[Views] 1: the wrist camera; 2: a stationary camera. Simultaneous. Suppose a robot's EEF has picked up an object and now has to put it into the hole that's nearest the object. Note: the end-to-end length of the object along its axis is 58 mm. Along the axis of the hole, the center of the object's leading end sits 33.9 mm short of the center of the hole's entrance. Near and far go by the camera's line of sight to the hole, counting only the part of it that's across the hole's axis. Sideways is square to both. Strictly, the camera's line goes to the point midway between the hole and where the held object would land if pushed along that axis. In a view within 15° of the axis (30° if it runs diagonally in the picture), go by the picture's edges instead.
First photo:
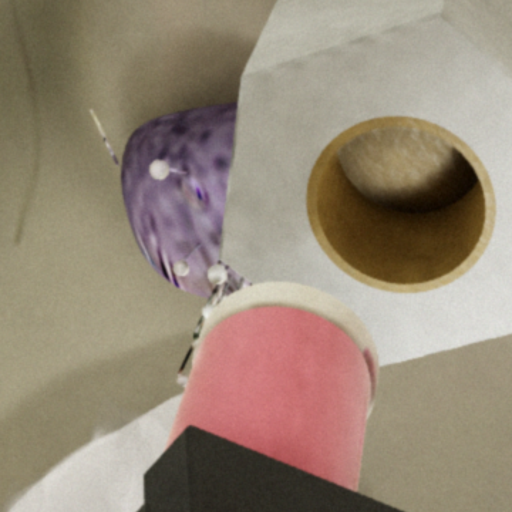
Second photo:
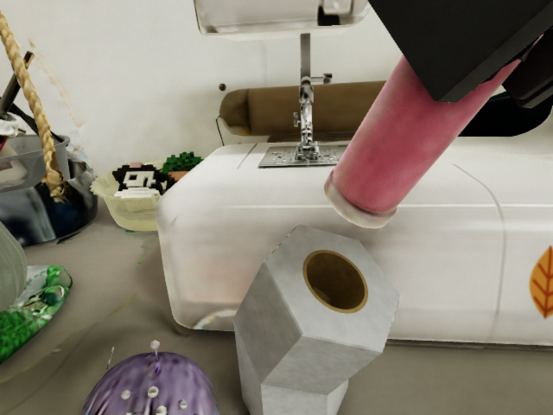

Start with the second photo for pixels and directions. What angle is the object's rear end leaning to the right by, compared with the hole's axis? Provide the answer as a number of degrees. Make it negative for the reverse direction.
+1

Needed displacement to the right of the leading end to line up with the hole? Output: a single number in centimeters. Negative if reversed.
+0.9

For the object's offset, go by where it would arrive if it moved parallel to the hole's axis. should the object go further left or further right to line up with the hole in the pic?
further right

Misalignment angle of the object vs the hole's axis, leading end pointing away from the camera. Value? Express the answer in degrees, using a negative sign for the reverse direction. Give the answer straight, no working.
+2
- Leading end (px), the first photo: [289, 359]
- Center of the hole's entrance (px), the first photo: [400, 208]
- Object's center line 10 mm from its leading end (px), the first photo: [277, 411]
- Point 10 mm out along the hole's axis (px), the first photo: [394, 243]
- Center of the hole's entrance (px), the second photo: [335, 279]
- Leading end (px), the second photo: [356, 200]
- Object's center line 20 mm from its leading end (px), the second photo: [397, 143]
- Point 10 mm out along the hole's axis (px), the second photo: [349, 262]
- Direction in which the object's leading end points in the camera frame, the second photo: [-0.34, 0.67, 0.66]
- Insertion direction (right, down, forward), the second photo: [-0.34, 0.70, 0.63]
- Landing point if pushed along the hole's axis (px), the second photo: [308, 270]
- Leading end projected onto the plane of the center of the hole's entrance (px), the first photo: [325, 222]

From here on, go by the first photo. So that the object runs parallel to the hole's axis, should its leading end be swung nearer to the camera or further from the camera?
Further

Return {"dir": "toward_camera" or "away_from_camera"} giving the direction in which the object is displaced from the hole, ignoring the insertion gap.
{"dir": "away_from_camera"}

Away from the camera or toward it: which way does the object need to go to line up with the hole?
toward
